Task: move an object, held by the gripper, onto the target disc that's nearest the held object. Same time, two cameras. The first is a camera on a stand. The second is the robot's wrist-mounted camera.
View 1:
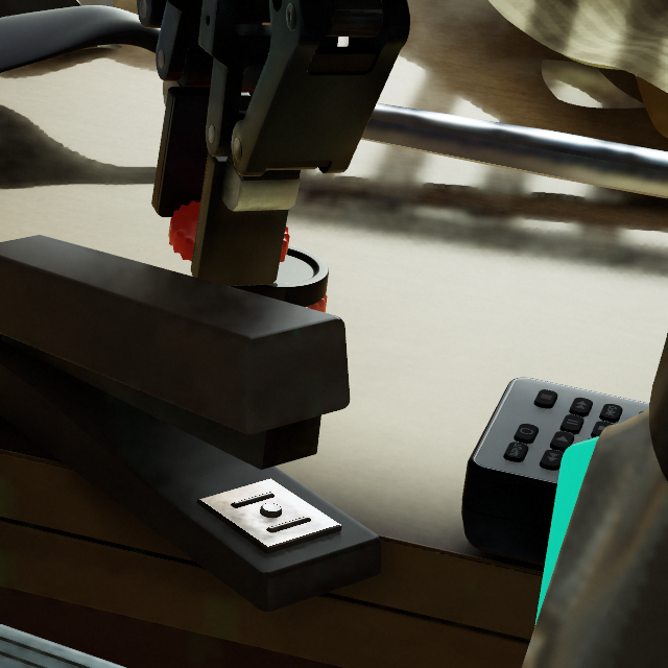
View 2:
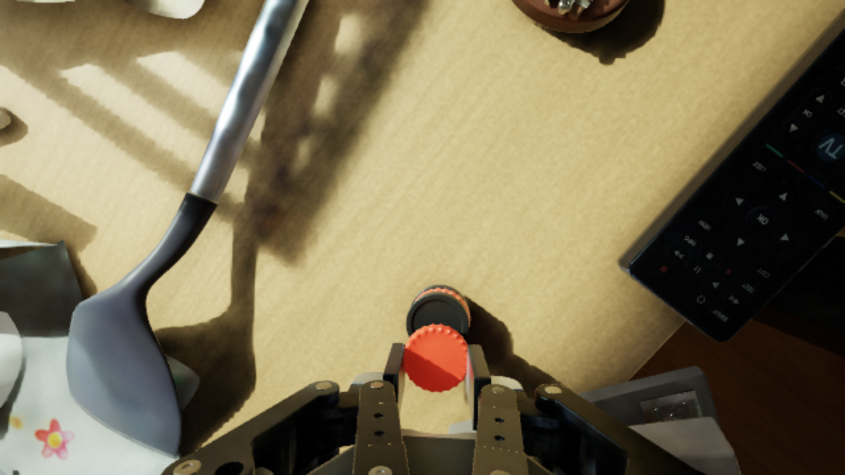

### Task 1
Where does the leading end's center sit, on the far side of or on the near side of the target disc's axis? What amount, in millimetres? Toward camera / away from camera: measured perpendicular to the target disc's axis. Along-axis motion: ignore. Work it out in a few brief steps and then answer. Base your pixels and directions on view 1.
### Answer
View 1: leading end at [227, 246], target disc at [270, 263]
View 2: leading end at [436, 355], target disc at [437, 325]
Let g be the gap along the axis, d the offset away from view 1's camera, and s the offset to the right in view 1
s ≈ -11.9 mm
In view 1 it looks 3.2 mm out along the axis: 0.93 g + 0.38 d = 3.2
In view 2 it looks 4.5 mm across the axis (right is positive): -1.0 d + 0.08 s = 4.5
Solving: g = 5.7 mm, d = -5.5 mm
Answer: Near side, 5.5 mm
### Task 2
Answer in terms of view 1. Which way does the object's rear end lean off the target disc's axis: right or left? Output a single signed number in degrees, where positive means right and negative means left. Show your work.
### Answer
Leading end at [227, 246]
10 mm back along its center line: [232, 214]
If it were straight, that would be at [230, 212]
The difference has a component of 1.7 px right
At about 3.78 px/mm, that's 1.7 / 3.78 = 0.4 mm
Its rear end leans asin(0.4 / 10) = 2° that way, so its leading end points left
Answer: 2
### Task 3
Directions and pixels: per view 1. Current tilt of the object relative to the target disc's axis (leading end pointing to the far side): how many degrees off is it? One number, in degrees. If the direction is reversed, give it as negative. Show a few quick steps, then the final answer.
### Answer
Leading end at [227, 246]
10 mm back along its center line: [232, 214]
If it were straight, that would be at [230, 212]
The difference has a component of 1.5 px to the near side
At about 1.36 px/mm, that's 1.5 / 1.36 = 1.1 mm
Its rear end leans asin(1.1 / 10) = 6° that way, so its leading end points to the far side
Answer: 6
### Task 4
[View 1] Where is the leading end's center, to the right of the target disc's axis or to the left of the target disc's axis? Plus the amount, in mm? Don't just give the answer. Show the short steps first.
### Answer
Leading end at [227, 246], target disc at [270, 263]
Gap along the axis ≈ 5.7 mm
Pushed straight on, it lands at [225, 266]
Its miss has a component of 44.3 px left
Scale that way ≈ 3.72 px/mm
Offset = 44.3 / 3.72 = 11.9 mm
Answer: Left, 11.9 mm
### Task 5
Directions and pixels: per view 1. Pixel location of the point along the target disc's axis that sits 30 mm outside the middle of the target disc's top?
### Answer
[281, 159]
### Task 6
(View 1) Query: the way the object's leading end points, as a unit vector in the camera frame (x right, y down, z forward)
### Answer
[-0.15, 0.85, 0.50]
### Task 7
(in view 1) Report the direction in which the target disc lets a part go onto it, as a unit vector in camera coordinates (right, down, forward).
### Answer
[-0.11, 0.91, 0.40]
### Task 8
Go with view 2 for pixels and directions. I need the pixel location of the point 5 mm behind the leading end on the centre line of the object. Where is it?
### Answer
[436, 359]
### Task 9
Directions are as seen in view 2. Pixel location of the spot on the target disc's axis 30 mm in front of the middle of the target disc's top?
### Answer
[429, 348]
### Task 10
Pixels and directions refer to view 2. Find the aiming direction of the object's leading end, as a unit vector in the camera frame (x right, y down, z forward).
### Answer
[0.03, -0.09, 1.00]
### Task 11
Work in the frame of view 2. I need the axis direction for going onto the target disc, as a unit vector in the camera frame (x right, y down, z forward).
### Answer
[0.15, -0.09, 0.99]
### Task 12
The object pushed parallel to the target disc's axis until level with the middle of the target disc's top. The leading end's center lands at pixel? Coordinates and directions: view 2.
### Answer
[437, 350]
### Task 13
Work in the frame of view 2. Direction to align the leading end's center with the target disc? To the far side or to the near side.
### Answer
Near side
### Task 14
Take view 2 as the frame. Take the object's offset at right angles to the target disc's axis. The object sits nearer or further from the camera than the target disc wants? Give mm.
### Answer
Further, 12.4 mm.
